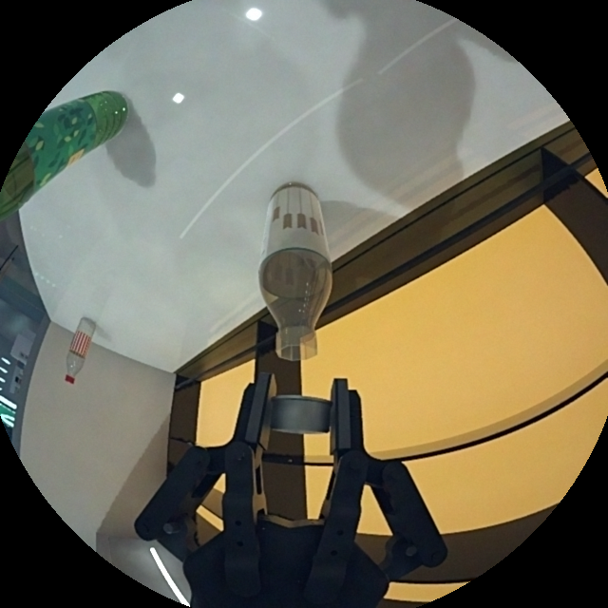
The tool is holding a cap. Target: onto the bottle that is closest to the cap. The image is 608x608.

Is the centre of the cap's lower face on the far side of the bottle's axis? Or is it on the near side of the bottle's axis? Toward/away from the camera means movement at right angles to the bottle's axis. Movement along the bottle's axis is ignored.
Near side
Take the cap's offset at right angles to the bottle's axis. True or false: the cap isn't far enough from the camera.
True
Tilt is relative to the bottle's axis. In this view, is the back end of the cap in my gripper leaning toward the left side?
Yes
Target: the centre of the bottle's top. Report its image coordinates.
(297, 353)
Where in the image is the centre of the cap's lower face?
(301, 402)
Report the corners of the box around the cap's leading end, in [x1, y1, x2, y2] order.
[270, 395, 333, 407]
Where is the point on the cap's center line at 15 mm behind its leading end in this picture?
(299, 430)
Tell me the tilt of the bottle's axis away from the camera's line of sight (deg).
67.2°
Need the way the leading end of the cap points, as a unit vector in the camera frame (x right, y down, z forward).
[0.07, -0.80, 0.59]
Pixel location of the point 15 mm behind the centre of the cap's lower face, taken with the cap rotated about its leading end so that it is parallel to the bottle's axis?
(303, 430)
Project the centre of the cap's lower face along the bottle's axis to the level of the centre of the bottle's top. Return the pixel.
(299, 347)
